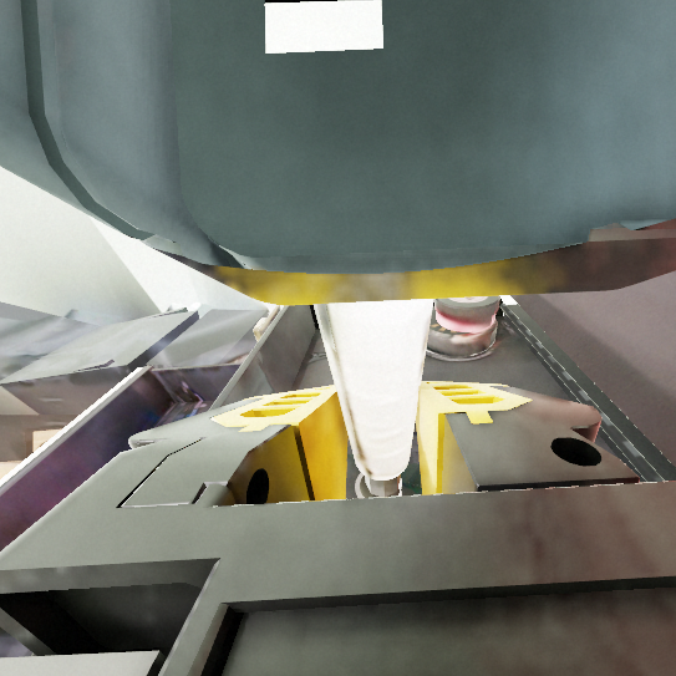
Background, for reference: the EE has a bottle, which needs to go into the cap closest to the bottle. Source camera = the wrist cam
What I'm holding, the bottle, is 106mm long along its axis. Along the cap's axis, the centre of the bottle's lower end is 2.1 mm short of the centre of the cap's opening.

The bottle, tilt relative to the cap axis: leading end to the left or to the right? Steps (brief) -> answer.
Leading end at (383, 480)
50 mm back along its center line: (380, 415)
If it were straight, that would be at (372, 406)
The difference has a component of 6.2 px to the right
At about 2.6 px/mm, that's 6.2 / 2.6 = 2.4 mm
Its top leans asin(2.4 / 50) = 3° that way, so its leading end points to the left
So: Left
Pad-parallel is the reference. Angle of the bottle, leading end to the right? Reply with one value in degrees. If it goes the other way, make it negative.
-1
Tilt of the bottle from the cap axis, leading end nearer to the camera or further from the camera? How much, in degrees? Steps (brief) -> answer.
If it were straight, the bottle would be seen about 33° from end-on
It's seen about 27° from end-on
Its top leans 33 - 27 = 6° nearer to the camera, so its leading end points further from the camera
So: Further, 6 degrees
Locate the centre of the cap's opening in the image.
(378, 484)
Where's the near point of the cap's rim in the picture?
(380, 501)
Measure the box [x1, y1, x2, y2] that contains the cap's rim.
[359, 468, 397, 501]
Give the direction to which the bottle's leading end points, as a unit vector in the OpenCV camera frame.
[0.01, 0.75, 0.66]
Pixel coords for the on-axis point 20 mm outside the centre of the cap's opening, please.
(374, 459)
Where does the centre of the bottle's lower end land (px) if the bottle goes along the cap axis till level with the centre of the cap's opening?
(383, 483)
